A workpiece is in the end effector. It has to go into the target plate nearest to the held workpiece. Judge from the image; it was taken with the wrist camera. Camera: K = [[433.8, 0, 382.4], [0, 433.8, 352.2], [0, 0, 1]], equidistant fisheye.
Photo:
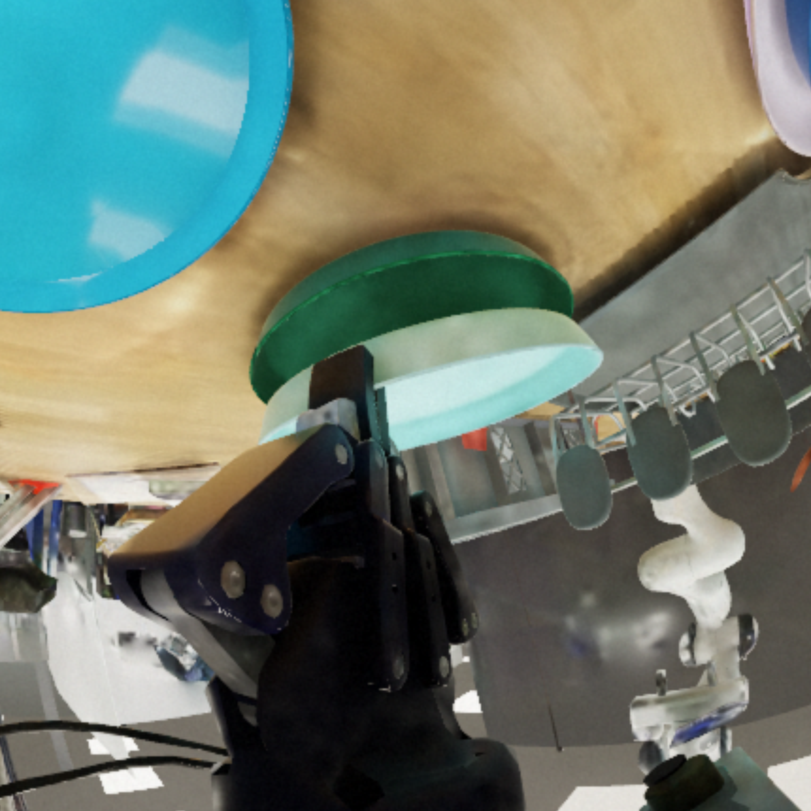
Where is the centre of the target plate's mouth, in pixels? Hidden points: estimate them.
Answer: (418, 362)
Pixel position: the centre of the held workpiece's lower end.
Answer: (424, 381)
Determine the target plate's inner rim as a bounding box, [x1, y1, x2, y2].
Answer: [254, 255, 570, 423]
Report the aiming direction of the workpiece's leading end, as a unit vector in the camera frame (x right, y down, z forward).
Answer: [-0.23, -0.91, 0.35]
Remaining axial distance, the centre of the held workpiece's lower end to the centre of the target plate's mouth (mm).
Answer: 12.3 mm
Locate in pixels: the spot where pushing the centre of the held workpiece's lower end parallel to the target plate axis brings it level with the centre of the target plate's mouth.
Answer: (418, 361)
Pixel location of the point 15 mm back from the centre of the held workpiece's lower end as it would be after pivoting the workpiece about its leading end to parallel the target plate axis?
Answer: (431, 406)
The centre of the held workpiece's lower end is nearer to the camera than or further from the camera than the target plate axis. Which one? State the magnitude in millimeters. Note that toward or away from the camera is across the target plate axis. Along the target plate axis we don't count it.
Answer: Can't tell exactly from this view: somewhere between 7.0 mm nearer and 4.0 mm further. A closer look or another angle would help.
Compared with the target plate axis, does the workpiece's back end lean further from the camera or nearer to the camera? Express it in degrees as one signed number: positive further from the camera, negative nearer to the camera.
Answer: 7
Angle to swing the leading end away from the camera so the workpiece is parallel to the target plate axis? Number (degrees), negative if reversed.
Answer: 7
